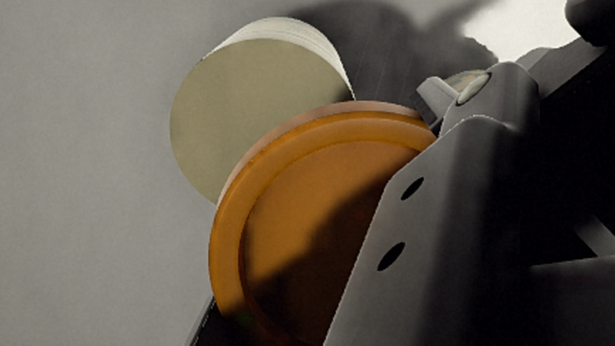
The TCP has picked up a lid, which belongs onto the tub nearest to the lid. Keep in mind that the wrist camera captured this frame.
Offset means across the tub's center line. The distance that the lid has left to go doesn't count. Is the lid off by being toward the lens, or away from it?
Away from the lens, 6.3 mm.

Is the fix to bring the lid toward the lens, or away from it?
Toward the lens, 6.3 mm.

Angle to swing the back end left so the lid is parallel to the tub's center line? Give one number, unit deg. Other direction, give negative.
+4

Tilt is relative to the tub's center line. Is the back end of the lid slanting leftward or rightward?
It slants rightward.

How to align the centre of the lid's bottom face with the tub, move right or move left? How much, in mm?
left, 19.6 mm

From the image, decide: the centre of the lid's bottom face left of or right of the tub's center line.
right

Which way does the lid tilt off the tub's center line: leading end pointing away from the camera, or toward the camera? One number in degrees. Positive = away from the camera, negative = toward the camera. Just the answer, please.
+2
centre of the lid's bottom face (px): [358, 239]
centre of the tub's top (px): [266, 131]
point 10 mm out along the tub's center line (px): [262, 146]
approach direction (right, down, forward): [-0.08, -0.26, 0.96]
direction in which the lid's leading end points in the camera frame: [-0.15, -0.23, 0.96]
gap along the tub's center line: 37.8 mm
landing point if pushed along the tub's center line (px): [350, 162]
